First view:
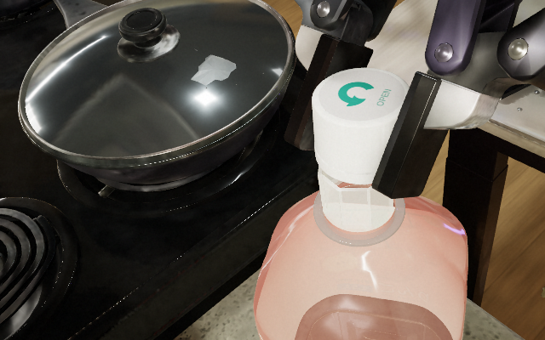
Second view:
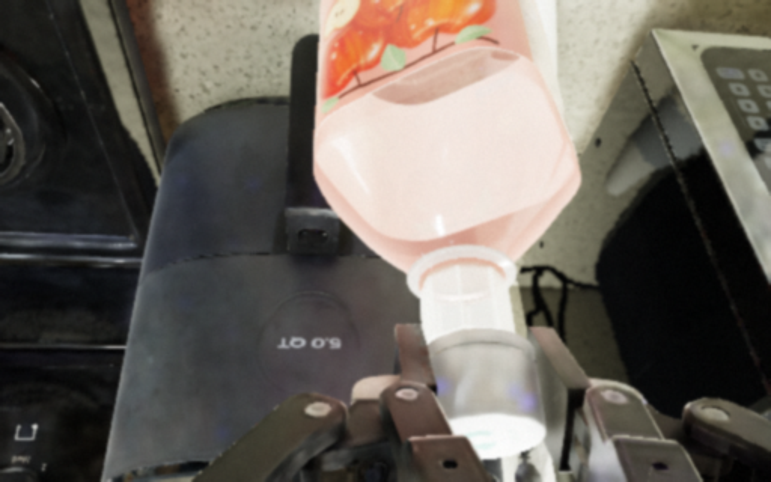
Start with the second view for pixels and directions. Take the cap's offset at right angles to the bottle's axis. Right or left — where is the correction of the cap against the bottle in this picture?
Left

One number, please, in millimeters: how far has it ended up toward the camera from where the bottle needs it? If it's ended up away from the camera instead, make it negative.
+2 mm

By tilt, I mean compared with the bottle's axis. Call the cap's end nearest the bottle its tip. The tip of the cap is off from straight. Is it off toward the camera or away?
away

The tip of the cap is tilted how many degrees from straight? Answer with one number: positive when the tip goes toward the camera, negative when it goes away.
-4.3°
